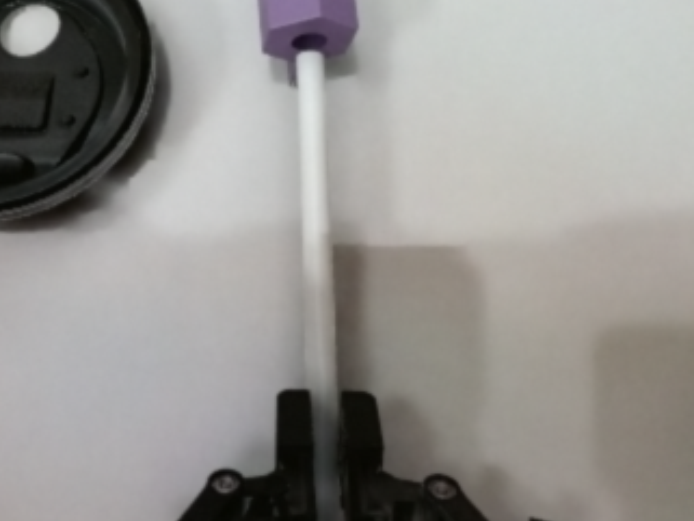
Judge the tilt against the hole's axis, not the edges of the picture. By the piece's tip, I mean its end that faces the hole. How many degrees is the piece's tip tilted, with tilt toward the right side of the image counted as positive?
3.9°
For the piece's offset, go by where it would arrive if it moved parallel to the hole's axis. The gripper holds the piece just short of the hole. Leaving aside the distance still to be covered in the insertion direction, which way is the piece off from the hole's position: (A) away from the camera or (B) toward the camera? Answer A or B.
A
